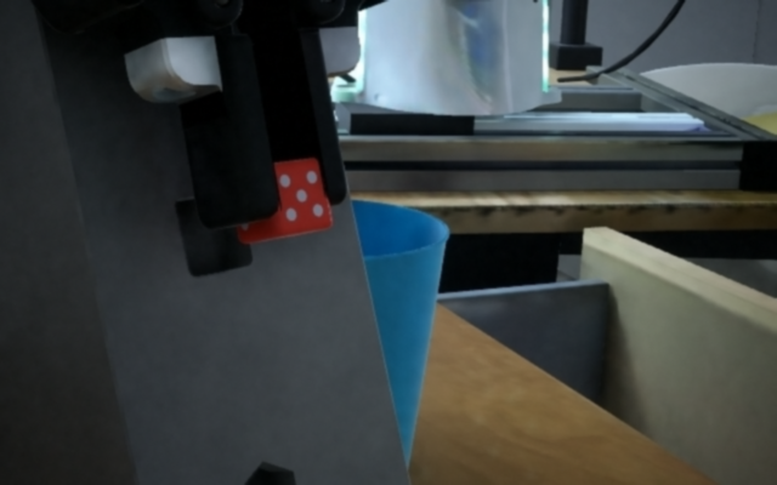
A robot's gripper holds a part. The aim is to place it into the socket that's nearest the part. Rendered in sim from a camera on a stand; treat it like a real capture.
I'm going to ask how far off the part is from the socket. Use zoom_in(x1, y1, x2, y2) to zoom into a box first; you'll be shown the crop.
zoom_in(100, 120, 320, 340)
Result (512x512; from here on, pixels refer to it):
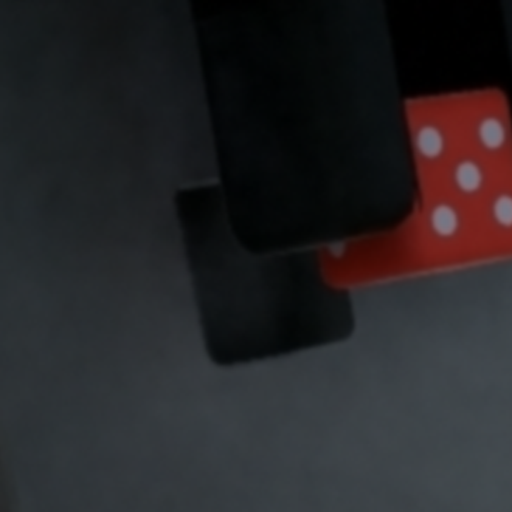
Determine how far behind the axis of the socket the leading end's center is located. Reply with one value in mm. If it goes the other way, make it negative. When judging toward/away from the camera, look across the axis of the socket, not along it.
-0.1
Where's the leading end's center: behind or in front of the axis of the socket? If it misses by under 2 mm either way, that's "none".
none
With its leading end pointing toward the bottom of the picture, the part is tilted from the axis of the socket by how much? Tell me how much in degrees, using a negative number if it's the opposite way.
-1
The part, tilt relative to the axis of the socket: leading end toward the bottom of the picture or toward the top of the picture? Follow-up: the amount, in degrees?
up, 1°
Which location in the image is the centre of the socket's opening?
[266, 262]
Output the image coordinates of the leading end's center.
[371, 200]
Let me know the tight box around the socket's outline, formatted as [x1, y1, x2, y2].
[171, 160, 358, 369]
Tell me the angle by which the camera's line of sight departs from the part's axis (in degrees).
36°
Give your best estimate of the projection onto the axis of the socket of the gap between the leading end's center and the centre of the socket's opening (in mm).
18.8 mm
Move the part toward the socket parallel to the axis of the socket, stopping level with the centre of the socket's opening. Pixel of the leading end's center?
[257, 230]
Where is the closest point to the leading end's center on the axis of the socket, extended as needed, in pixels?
[380, 234]
